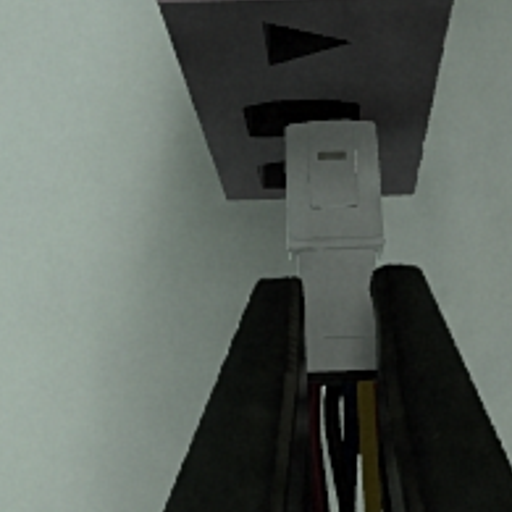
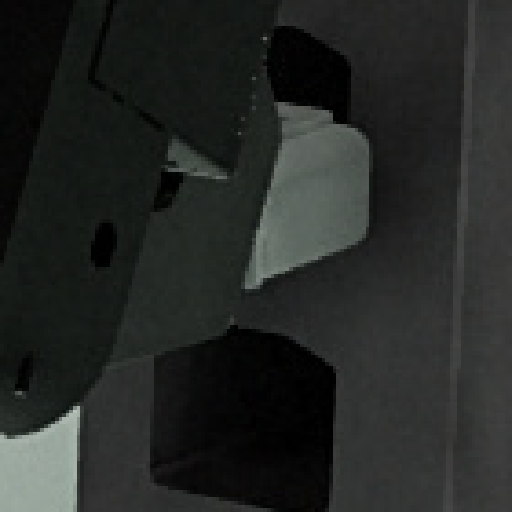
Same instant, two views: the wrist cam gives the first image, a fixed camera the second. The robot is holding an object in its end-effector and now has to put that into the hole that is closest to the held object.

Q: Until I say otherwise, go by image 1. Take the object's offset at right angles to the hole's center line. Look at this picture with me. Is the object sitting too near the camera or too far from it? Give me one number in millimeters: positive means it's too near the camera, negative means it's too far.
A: -3.3 mm
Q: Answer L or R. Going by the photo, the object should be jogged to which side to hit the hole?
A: L
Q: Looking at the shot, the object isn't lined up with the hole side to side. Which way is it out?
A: Right
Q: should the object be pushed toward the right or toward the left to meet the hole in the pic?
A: toward the left
